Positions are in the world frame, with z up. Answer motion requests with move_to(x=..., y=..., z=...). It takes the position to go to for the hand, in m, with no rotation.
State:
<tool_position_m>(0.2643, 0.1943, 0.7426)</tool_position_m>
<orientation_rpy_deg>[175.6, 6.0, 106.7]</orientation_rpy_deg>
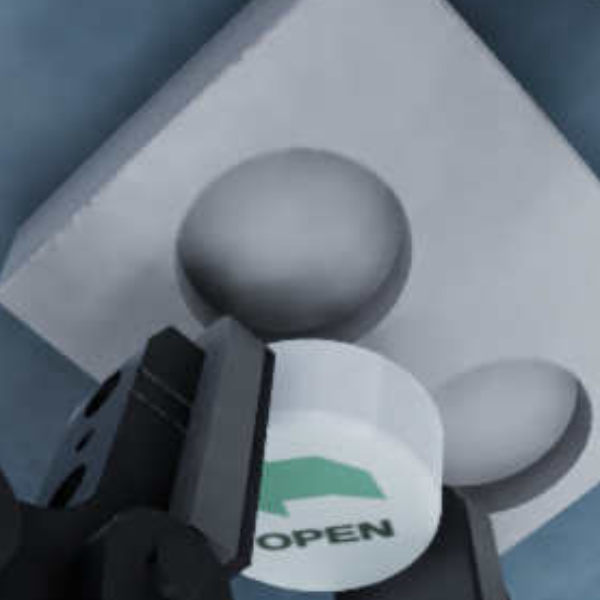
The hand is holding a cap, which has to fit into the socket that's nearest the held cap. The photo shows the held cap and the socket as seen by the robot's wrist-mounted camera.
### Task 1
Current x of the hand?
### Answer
0.2643 m
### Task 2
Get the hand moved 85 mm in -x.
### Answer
move_to(x=0.1793, y=0.1943, z=0.7426)
